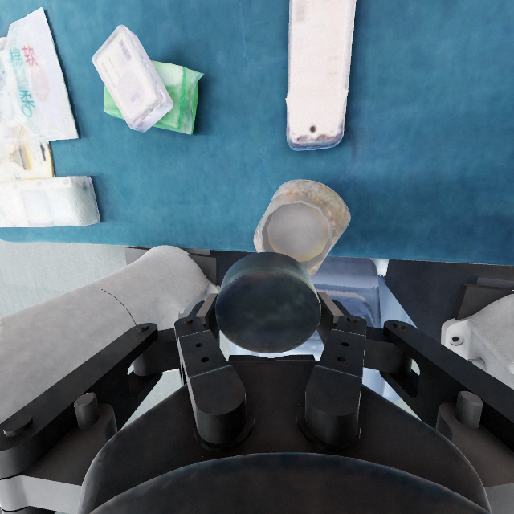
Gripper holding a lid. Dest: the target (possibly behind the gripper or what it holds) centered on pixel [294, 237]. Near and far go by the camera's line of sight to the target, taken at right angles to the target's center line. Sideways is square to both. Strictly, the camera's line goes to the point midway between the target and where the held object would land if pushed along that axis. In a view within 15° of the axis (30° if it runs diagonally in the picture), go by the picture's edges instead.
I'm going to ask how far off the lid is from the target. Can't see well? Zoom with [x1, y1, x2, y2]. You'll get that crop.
[160, 160, 380, 380]
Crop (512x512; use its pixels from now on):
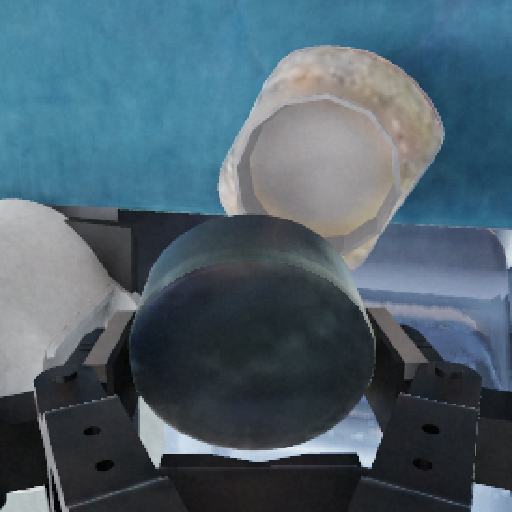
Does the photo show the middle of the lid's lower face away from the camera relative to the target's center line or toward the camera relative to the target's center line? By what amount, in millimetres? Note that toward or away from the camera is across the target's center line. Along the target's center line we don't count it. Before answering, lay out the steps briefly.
Leading end at (249, 309), target at (314, 180)
Gap along the axis ≈ 36.2 mm
Pushed straight on, it lands at (271, 267)
Its miss has a component of 97.4 px away from the camera
Scale that way ≈ 2.82 px/mm
Offset = 97.4 / 2.82 = 34.5 mm
=> Away, 34.5 mm
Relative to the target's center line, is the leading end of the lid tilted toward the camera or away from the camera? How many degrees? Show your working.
Leading end at (249, 309)
20 mm back along its center line: (251, 355)
If it were straight, that would be at (233, 341)
The difference has a component of 5.3 px away from the camera
At about 3.45 px/mm, that's 5.3 / 3.45 = 1.5 mm
Its back end leans asin(1.5 / 20) = 4° that way, so its leading end points toward the camera
=> Toward, 4°
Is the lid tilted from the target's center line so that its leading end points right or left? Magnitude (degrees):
Left, 17°
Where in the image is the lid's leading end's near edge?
(299, 222)
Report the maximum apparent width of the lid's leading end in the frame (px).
212 px
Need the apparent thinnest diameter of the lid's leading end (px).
175 px
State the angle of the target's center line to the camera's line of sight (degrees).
12°
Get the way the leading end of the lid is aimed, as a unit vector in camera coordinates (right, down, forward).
[0.02, -0.45, 0.89]
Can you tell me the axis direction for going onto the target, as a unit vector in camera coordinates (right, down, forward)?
[0.25, -0.26, 0.93]
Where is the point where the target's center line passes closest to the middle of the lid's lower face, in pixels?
(300, 204)
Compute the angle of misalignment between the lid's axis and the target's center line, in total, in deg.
17°
